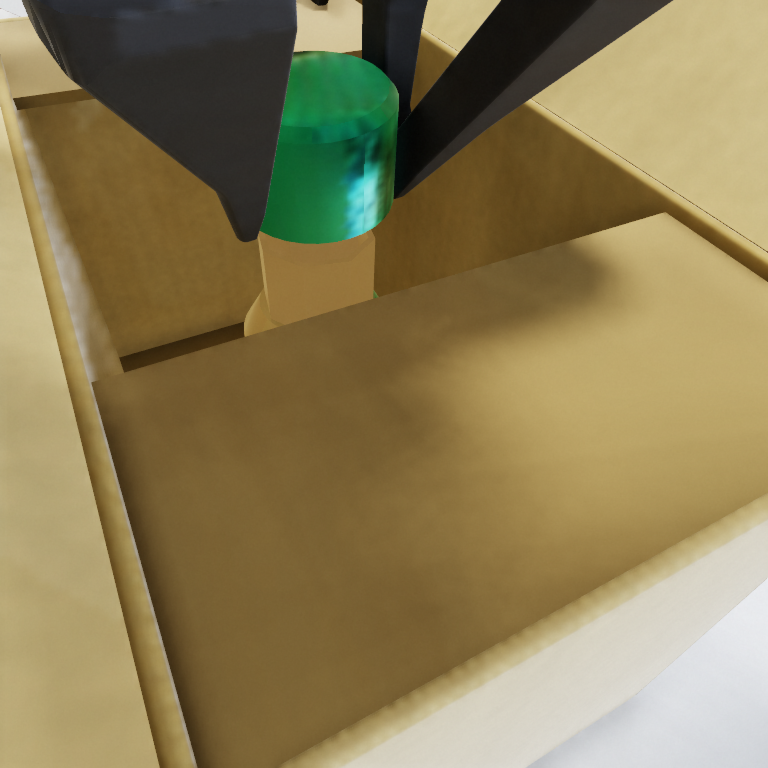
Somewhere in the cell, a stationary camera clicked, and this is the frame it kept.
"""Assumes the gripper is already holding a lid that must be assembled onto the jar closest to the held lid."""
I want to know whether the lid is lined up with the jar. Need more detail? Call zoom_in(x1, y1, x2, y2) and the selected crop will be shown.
zoom_in(130, 0, 470, 340)
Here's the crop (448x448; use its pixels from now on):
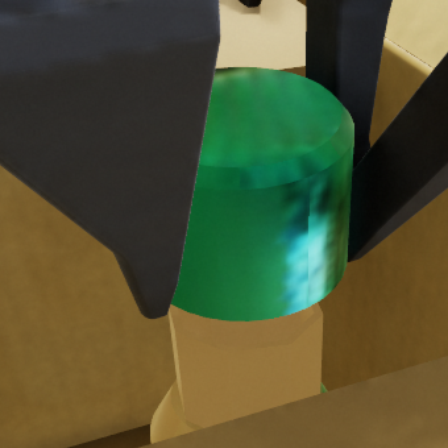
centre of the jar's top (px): (244, 305)
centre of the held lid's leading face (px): (246, 257)
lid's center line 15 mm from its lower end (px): (239, 168)
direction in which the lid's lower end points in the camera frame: [-0.02, 0.61, 0.79]
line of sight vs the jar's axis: 57°
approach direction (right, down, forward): [-0.05, 0.68, 0.73]

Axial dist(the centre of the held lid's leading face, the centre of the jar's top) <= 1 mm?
no
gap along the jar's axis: 10.4 mm

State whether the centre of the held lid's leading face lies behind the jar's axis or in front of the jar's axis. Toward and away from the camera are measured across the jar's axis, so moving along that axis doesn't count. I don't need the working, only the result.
in front

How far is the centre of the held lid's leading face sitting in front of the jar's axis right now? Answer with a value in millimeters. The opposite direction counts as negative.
2.5

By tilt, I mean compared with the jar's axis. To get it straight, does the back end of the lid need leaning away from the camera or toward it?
Away from the camera

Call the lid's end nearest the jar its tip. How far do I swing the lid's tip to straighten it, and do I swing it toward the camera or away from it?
5°, toward the camera

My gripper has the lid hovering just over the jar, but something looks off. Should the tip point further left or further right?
Further left.

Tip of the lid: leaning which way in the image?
Right
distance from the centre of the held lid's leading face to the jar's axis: 2.5 mm
